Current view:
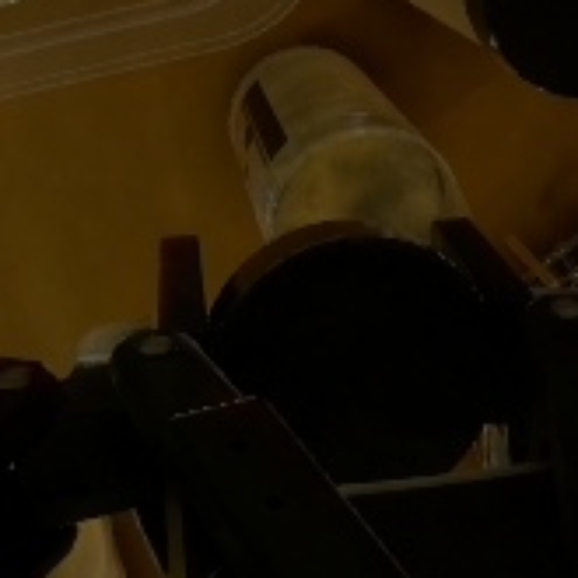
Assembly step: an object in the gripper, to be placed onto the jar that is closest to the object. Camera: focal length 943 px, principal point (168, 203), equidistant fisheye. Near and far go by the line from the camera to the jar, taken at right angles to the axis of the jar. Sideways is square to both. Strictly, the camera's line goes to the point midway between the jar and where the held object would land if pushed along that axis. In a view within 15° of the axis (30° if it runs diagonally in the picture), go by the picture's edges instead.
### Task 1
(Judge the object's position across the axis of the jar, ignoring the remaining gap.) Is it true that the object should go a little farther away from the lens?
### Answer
Yes

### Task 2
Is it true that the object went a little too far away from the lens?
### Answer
No

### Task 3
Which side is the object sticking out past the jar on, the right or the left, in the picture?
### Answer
left

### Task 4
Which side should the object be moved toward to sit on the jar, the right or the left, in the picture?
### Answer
right

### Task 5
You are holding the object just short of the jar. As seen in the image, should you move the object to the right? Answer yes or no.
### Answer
Yes

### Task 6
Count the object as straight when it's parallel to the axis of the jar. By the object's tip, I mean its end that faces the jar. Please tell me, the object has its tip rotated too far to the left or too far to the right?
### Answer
Too far to the left.

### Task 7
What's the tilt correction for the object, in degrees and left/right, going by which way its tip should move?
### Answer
5° right

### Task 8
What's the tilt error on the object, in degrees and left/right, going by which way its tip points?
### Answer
5° left

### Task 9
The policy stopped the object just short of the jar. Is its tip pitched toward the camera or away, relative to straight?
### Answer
Its tip is pitched away from the camera.

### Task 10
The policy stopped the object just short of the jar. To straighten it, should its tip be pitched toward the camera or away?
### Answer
Its tip should be pitched toward the camera.

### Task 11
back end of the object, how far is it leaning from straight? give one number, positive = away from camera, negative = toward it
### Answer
-10°
